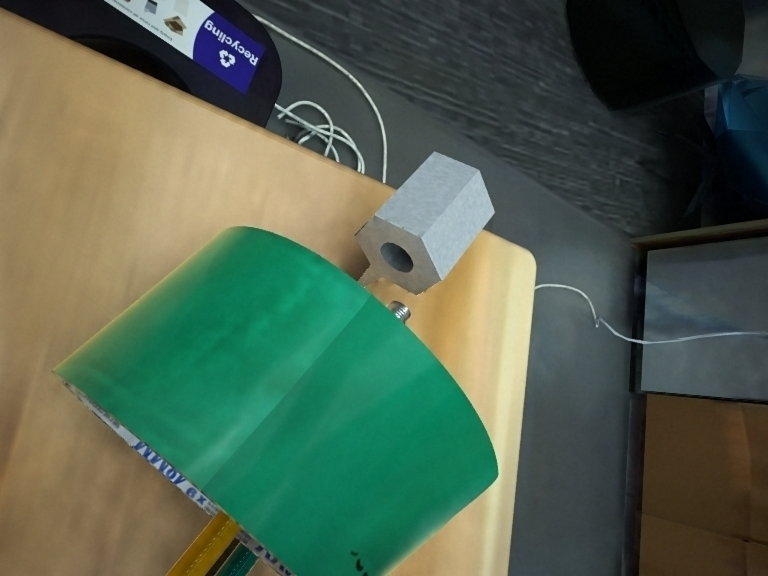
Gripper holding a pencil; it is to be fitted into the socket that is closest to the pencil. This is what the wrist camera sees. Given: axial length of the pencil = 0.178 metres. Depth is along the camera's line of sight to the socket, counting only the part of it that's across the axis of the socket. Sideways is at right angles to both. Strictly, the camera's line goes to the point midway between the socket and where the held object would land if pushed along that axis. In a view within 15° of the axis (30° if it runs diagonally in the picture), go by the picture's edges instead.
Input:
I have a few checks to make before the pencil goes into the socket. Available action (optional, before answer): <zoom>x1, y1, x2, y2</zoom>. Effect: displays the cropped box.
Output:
<zoom>340, 180, 500, 340</zoom>
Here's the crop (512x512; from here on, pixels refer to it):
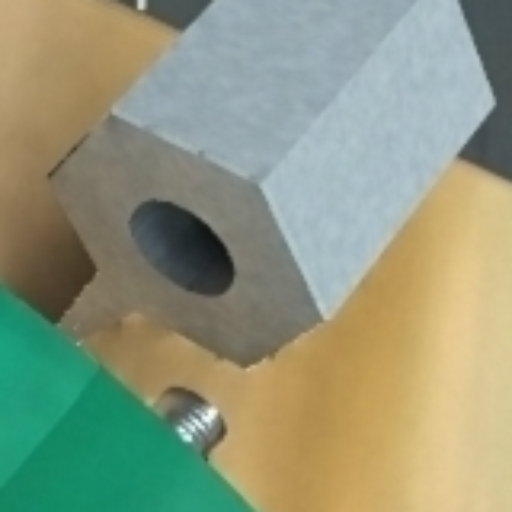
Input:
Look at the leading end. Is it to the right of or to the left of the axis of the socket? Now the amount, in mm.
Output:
Right, 11.6 mm
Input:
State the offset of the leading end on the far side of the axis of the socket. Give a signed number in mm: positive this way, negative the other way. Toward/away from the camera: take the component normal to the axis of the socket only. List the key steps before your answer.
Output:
Leading end at [194, 414], socket at [181, 248]
Gap along the axis ≈ 7.7 mm
Pushed straight in, it lands at [234, 364]
Its miss has a component of 56.1 px to the far side
Scale that way ≈ 5.25 px/mm
Offset = 56.1 / 5.25 = 10.7 mm
Answer: 10.7
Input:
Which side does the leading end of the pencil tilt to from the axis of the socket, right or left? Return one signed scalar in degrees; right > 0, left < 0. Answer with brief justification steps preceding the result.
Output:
Leading end at [194, 414]
10 mm back along its center line: [138, 483]
If it were straight, that would be at [139, 484]
The difference has a component of 0.9 px left
At about 10.14 px/mm, that's 0.9 / 10.14 = 0.1 mm
Its tail end leans asin(0.1 / 10) = 1° that way, so its leading end points right
Answer: 1
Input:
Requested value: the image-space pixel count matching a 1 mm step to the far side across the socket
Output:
5.6
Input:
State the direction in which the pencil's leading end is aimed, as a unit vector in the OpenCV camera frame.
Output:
[0.56, -0.65, 0.51]
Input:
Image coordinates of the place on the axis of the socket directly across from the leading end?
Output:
[137, 298]
